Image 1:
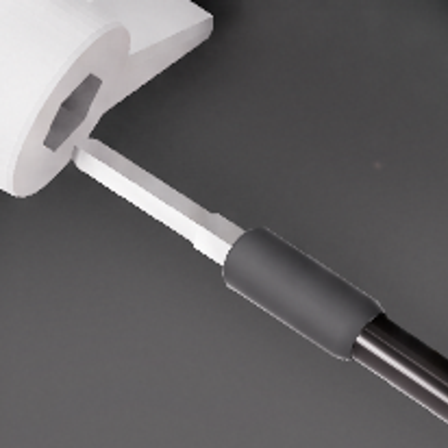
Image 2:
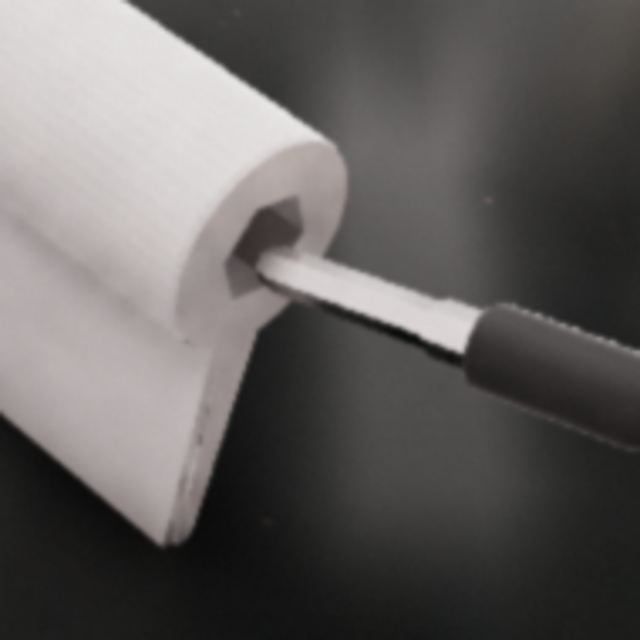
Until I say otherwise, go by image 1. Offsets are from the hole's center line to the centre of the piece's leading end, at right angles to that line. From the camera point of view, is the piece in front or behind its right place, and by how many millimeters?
Behind, 0.6 mm

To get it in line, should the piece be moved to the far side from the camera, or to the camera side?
To the camera side, 0.6 mm.

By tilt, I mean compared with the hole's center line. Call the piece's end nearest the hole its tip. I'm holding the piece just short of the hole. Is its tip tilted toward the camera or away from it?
Away from the camera.

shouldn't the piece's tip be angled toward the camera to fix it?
yes

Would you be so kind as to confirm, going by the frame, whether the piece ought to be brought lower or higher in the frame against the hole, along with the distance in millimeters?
Higher, 2.7 mm

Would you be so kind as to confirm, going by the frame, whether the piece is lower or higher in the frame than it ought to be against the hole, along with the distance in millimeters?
Lower, 2.7 mm
